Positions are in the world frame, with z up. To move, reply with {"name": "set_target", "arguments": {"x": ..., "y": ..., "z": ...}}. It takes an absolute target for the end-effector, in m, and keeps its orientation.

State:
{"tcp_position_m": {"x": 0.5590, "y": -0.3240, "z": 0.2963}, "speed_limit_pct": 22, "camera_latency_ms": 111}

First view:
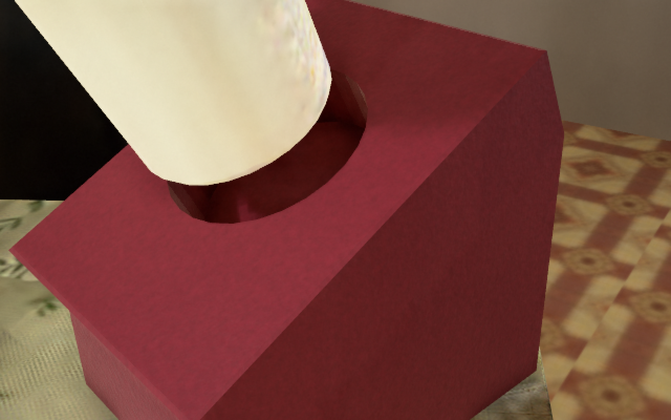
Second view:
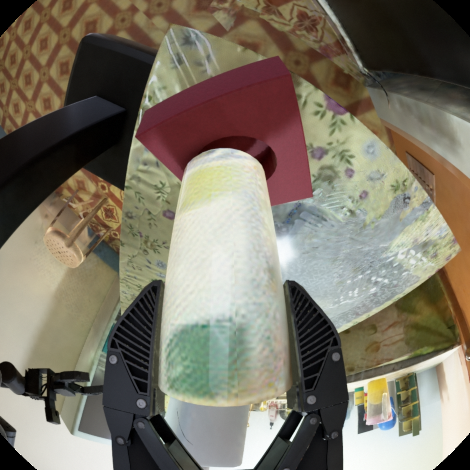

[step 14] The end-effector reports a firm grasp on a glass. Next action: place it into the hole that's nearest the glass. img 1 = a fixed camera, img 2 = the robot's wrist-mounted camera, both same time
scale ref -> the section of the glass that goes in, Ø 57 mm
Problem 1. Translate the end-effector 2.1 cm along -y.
{"name": "set_target", "arguments": {"x": 0.5590, "y": -0.3450, "z": 0.2963}}
